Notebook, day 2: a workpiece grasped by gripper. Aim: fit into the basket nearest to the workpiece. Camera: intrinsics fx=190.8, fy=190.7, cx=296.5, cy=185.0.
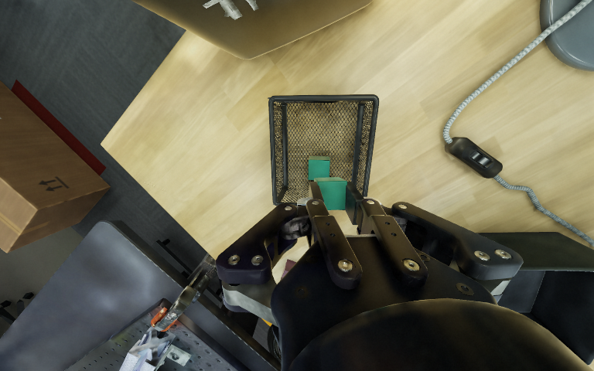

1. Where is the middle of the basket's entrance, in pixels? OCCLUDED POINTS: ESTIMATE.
[319, 157]
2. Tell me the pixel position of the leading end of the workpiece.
[326, 190]
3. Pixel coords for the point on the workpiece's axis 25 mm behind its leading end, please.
[331, 196]
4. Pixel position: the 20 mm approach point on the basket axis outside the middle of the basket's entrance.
[319, 161]
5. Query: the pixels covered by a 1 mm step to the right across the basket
1.0
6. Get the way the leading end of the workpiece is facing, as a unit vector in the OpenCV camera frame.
[-0.03, -0.18, 0.98]
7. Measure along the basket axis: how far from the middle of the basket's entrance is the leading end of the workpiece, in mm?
Hard to tell when looking along the axis: about 0 to 16 mm. A side view would help.
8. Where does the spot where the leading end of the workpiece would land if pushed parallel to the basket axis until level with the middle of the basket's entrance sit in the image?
[326, 186]
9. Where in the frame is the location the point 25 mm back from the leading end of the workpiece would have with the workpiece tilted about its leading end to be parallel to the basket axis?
[327, 200]
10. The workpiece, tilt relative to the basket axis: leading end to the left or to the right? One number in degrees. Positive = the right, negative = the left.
-9
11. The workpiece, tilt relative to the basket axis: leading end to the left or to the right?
Left
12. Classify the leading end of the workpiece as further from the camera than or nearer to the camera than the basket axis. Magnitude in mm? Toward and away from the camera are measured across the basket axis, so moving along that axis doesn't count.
Further, 31 mm
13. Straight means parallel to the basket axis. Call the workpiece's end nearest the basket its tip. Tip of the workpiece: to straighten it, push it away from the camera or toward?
Toward
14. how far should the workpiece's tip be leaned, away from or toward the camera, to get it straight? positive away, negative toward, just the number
-9°
